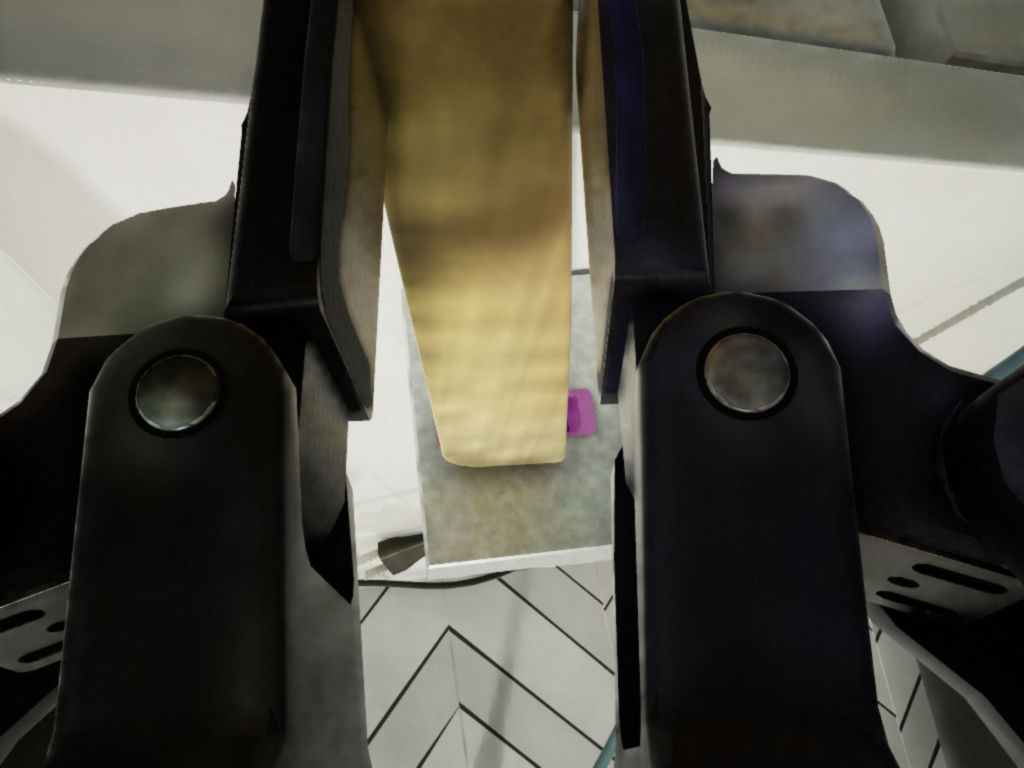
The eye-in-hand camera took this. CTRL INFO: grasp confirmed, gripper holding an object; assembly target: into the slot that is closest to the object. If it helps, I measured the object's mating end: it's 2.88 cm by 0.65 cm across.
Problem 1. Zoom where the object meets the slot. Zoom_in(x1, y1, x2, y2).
zoom_in(350, 330, 680, 660)
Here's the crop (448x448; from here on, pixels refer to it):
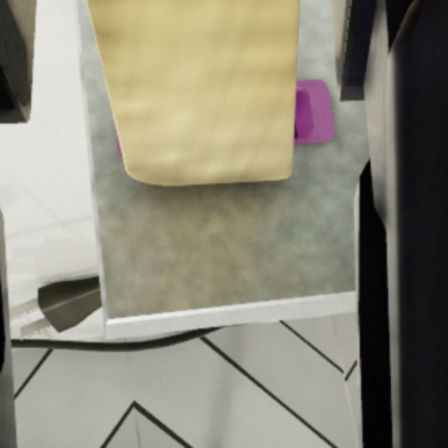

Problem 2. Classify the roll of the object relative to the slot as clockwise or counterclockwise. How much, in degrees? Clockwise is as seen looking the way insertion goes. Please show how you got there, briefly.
Across its leading end, its midline runs from (151, 170) to (264, 166)
Matched to the slot, that would run from (151, 175) to (263, 161)
So it's rolled about 5° clockwise
So: Clockwise, 5 degrees

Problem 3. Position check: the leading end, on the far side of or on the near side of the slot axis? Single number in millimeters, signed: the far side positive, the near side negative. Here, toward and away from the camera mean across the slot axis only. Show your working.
Leading end at (207, 168), slot at (225, 119)
Gap along the axis ≈ 0.8 mm
Pushed straight in, it lands at (207, 169)
Its miss has a component of 53.2 px to the near side
Scale that way ≈ 5.34 px/mm
Offset = 53.2 / 5.34 = 10.0 mm
So: -10.0

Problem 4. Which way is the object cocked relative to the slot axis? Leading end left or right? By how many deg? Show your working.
Leading end at (207, 168)
50 mm back along its center line: (205, 76)
If it were straight, that would be at (236, 78)
The difference has a component of 29.9 px left
At about 7.11 px/mm, that's 29.9 / 7.11 = 4.2 mm
Its tail end leans asin(4.2 / 50) = 5° that way, so its leading end points right
So: Right, 5 degrees
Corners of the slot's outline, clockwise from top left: (134, 102), (307, 86), (315, 136), (139, 154)
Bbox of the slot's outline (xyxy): [134, 86, 315, 154]
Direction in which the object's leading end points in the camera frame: [0.00, 0.33, 0.94]
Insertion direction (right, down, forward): [-0.09, 0.32, 0.94]
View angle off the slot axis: 18 degrees
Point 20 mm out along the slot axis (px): (236, 84)
